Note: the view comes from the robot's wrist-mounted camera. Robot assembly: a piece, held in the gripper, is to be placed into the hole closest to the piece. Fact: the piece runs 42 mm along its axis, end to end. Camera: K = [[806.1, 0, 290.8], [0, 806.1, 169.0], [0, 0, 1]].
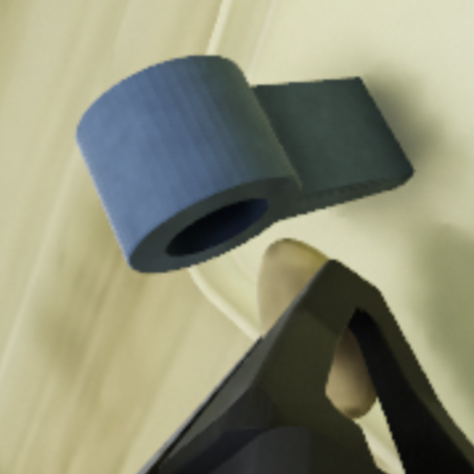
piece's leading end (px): (275, 241)
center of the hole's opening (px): (217, 228)
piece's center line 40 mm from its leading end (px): (357, 406)
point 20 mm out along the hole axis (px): (256, 309)
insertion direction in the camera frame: [-0.44, -0.84, 0.33]
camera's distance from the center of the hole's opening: 17.8 cm
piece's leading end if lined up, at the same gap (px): (229, 253)
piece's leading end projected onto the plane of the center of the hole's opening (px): (264, 217)
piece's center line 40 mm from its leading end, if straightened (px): (357, 406)

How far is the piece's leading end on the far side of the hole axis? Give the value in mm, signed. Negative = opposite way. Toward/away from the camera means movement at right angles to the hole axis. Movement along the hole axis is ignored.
8.0
